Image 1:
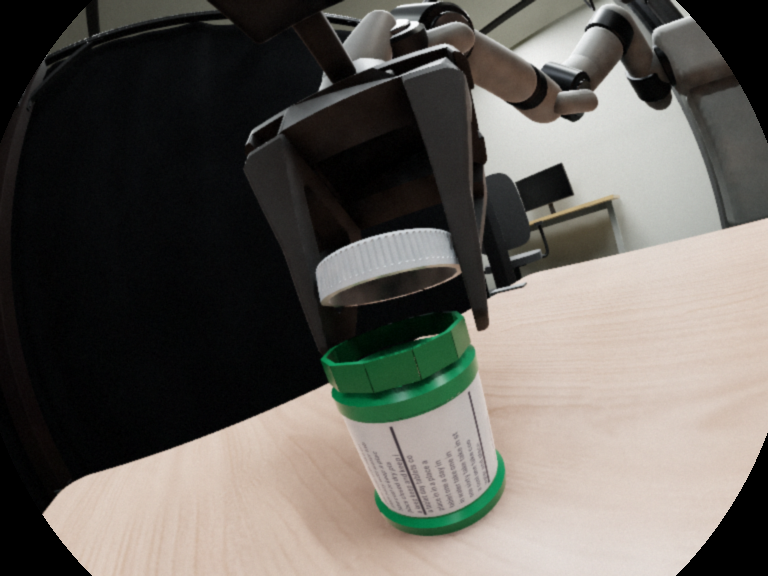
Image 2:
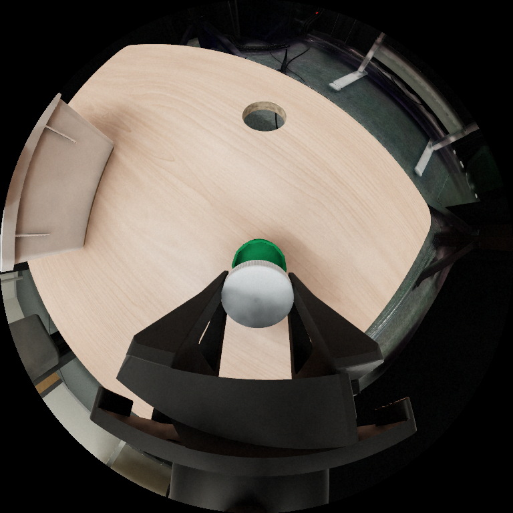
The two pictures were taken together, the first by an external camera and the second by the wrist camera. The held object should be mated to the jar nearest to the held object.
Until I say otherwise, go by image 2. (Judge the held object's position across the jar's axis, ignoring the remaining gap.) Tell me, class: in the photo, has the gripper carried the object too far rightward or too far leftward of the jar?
It has carried it too far leftward.
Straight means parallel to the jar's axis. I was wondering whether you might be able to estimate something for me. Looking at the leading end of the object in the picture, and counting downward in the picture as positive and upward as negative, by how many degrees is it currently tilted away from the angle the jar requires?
-13°
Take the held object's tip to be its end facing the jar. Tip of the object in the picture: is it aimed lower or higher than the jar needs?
higher
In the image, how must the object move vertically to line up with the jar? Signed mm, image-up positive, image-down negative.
+13.4 mm
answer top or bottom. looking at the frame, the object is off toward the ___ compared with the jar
bottom
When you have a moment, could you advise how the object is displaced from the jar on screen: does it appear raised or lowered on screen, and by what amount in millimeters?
Lowered, 13.4 mm
